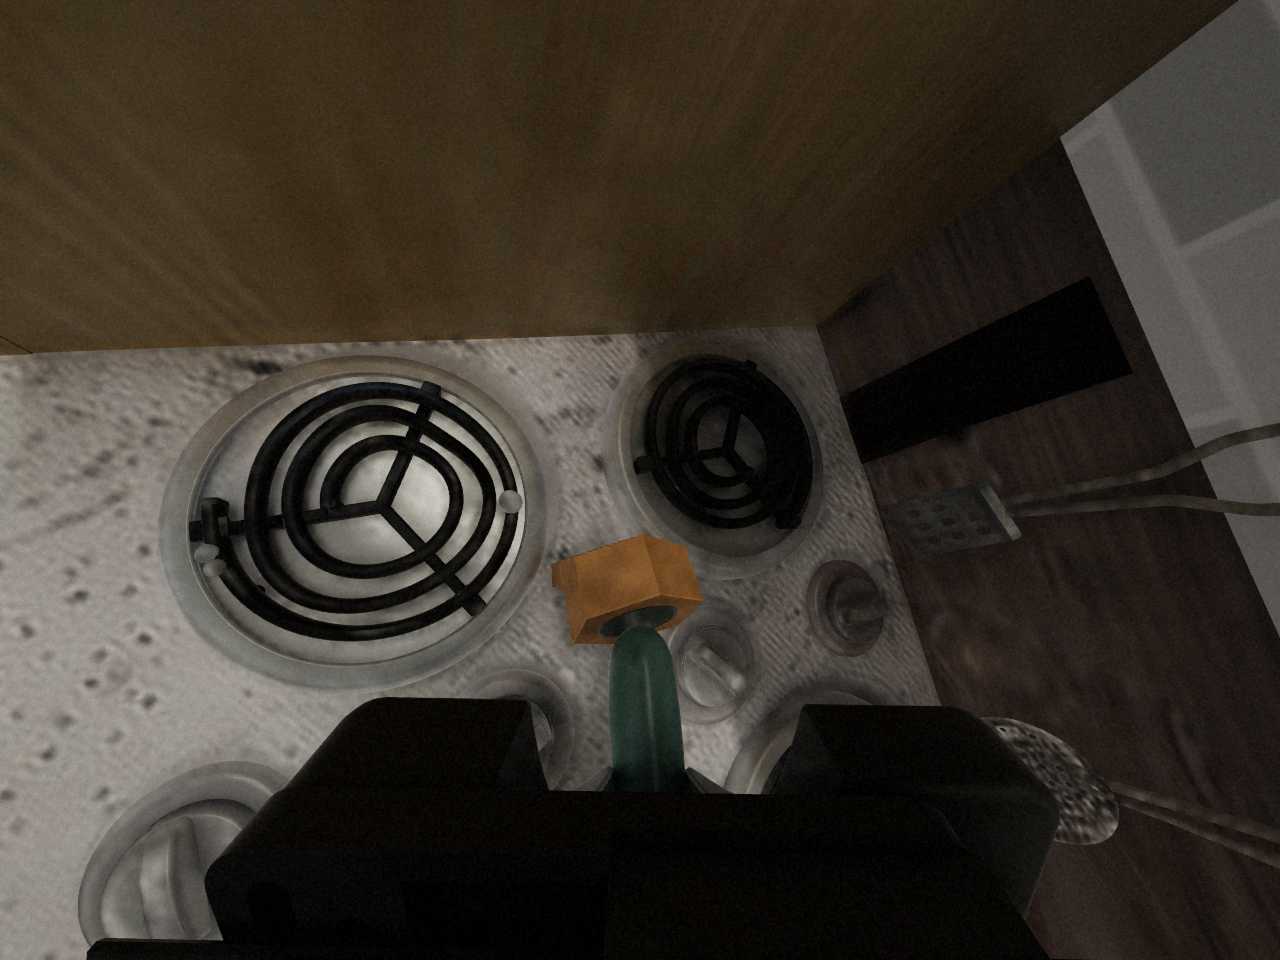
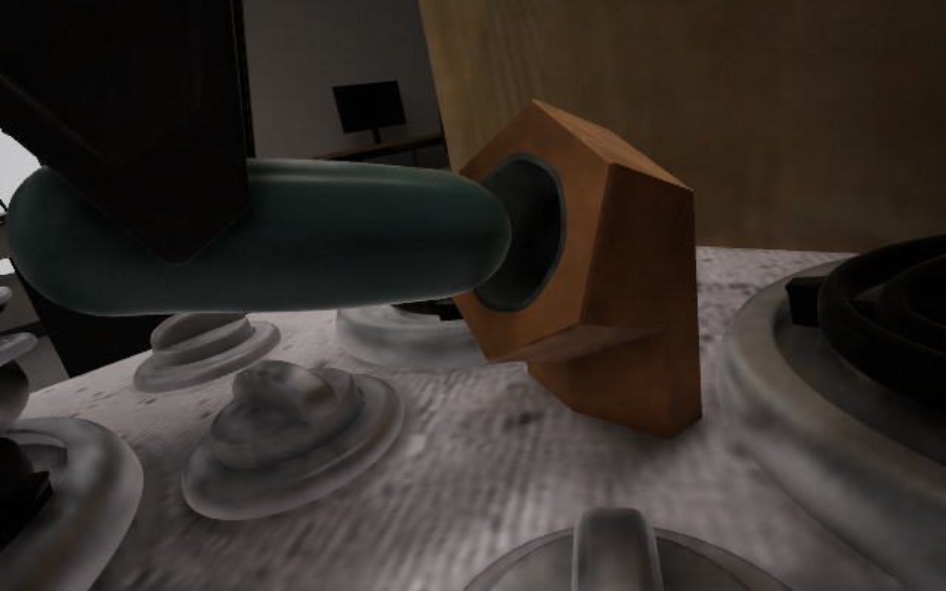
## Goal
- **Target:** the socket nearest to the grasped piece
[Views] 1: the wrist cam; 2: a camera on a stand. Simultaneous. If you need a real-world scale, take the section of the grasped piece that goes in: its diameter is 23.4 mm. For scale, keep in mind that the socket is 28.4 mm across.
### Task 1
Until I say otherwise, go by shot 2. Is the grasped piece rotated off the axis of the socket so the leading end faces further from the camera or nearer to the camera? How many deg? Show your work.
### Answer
If it were straight, the grasped piece would be seen about 52° from end-on
It's seen about 60° from end-on
Its tail end leans 60 - 52 = 8° further from the camera, so its leading end points nearer to the camera
Answer: nearer, 8°
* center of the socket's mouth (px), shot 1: [637, 622]
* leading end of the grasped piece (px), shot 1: [638, 625]
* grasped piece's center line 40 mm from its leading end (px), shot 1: [648, 753]
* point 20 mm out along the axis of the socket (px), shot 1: [652, 679]
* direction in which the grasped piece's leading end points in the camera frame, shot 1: [-0.08, -0.88, 0.46]
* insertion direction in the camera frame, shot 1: [-0.25, -0.80, 0.54]
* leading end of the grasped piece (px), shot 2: [504, 234]
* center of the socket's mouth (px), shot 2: [508, 233]
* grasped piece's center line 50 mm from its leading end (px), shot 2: [210, 234]
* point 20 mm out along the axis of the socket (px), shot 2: [417, 215]
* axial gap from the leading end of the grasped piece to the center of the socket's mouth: 0.9 mm
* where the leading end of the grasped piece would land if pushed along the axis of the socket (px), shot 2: [508, 234]
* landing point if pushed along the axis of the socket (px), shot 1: [637, 622]
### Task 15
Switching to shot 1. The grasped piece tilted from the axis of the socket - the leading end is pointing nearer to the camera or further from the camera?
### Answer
nearer
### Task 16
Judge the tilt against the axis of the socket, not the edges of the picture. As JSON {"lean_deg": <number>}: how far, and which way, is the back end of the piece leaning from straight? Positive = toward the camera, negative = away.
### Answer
{"lean_deg": -6}
